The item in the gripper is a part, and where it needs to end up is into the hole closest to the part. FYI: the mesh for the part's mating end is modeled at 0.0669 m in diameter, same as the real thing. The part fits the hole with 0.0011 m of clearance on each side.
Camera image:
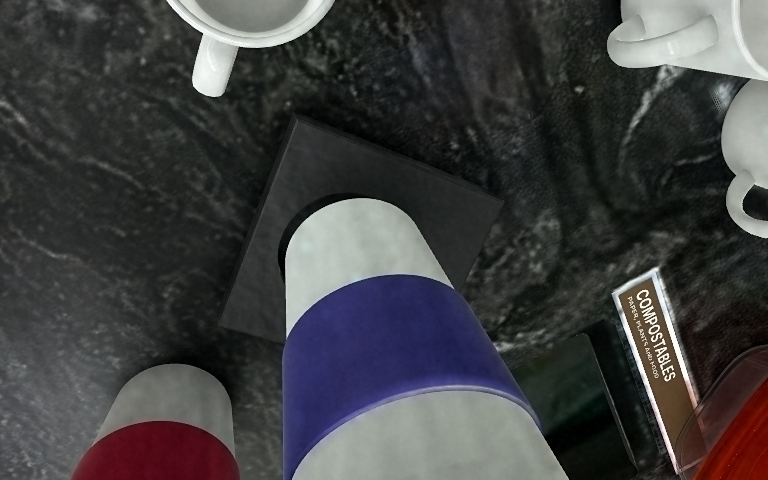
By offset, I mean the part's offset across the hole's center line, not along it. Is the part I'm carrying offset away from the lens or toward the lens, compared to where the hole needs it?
It's offset toward the lens.
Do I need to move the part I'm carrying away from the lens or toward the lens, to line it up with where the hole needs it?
I need to move it away from the lens.
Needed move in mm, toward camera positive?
-10.0 mm
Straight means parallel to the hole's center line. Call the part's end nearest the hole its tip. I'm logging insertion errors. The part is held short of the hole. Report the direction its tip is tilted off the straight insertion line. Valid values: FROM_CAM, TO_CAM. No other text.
TO_CAM
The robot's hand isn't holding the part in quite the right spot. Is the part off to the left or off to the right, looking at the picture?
It's off to the right.
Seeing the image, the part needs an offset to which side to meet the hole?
The left
